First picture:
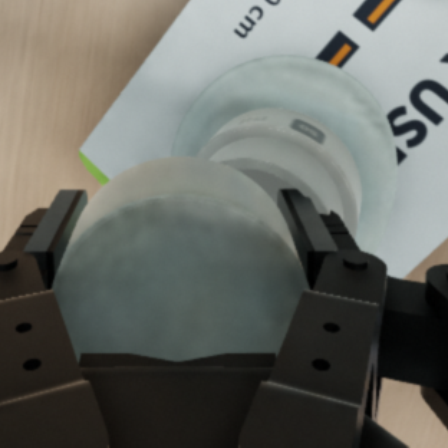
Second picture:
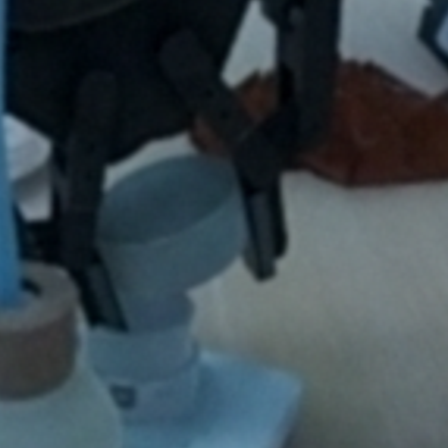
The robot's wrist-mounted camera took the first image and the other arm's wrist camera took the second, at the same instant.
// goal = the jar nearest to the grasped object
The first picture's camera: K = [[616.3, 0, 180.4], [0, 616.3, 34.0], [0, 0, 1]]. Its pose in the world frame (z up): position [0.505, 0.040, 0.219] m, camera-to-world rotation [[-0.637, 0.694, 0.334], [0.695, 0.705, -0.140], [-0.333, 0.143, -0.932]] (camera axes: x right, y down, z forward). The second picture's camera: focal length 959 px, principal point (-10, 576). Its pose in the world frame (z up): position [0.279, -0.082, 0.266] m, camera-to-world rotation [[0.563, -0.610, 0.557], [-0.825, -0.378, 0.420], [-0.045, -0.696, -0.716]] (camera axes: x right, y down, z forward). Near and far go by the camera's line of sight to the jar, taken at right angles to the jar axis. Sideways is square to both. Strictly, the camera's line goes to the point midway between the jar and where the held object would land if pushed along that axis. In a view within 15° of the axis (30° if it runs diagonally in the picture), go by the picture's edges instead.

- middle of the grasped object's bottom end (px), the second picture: (174, 251)

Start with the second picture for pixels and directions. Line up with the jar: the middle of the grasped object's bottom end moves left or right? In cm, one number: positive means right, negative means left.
-1.19

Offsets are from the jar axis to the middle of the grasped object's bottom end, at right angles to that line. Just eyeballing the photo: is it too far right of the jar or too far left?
It's too far right.
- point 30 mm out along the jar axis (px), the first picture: (221, 300)
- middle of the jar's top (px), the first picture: (251, 238)
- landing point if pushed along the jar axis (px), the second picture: (169, 306)
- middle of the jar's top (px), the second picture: (138, 306)
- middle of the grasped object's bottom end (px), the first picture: (181, 264)
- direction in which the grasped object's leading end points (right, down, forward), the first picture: [0.01, -0.14, 0.99]
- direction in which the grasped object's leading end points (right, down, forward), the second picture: [0.36, 0.61, 0.71]
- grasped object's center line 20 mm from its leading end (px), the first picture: (180, 314)
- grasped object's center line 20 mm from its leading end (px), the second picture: (162, 204)

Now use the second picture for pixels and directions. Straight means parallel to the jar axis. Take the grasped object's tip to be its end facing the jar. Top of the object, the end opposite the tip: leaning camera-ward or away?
Camera-ward
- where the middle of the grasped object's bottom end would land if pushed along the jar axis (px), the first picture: (209, 223)

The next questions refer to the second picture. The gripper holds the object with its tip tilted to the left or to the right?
The tip is tilted to the right.

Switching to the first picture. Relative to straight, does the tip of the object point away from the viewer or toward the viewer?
away

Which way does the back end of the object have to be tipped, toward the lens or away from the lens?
Away from the lens
